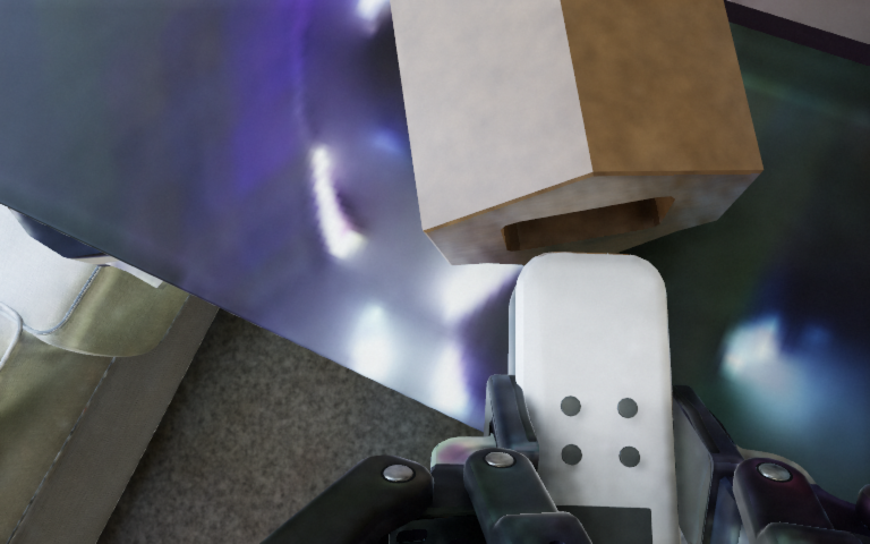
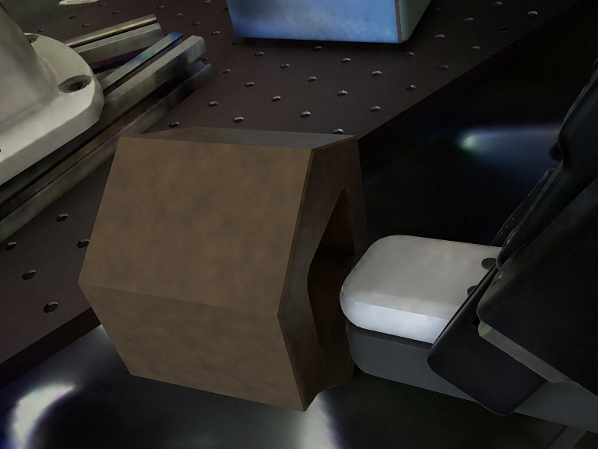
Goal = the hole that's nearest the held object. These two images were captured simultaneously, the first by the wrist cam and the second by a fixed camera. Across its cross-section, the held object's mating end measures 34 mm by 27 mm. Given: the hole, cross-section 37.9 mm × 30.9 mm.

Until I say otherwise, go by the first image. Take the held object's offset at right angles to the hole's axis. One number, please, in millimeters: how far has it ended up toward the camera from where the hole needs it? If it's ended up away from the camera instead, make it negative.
-10.2 mm
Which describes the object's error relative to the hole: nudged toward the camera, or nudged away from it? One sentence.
It's nudged away from the camera.
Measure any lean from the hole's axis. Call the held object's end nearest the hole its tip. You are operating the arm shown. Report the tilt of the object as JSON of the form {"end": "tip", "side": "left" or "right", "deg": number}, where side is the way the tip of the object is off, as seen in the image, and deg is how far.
{"end": "tip", "side": "right", "deg": 8}
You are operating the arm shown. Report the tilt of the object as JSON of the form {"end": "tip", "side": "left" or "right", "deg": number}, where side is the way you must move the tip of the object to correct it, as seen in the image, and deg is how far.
{"end": "tip", "side": "left", "deg": 8}
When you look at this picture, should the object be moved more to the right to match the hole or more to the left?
right
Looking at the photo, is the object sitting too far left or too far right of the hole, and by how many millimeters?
Too far left, 2.2 mm
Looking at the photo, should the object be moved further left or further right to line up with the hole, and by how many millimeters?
Further right, 2.2 mm
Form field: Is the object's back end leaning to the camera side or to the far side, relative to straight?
The back end leans 8° to the camera side.
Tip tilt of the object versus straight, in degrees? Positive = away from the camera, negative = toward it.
+8°
